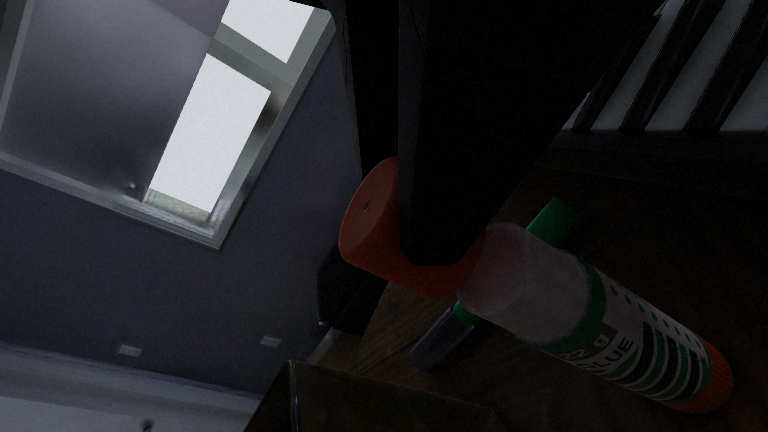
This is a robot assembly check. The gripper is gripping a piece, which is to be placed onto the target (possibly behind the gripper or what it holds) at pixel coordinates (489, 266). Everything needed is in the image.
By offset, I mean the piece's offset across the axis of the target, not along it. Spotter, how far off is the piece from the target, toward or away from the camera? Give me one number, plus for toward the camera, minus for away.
-7 mm

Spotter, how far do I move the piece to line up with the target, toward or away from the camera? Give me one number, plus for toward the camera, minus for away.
+7 mm

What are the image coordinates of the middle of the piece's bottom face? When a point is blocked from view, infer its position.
(446, 247)

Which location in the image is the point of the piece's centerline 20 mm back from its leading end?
(378, 211)

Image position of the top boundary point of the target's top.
(513, 222)

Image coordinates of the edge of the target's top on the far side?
(462, 252)

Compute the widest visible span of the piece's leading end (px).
107 px

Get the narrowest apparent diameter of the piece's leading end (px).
62 px

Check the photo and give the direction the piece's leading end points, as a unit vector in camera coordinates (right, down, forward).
[0.82, 0.43, 0.39]

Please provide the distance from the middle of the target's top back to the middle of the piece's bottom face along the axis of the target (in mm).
8 mm

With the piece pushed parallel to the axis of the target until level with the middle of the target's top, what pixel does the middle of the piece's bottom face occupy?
(469, 260)

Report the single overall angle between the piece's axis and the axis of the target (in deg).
1°
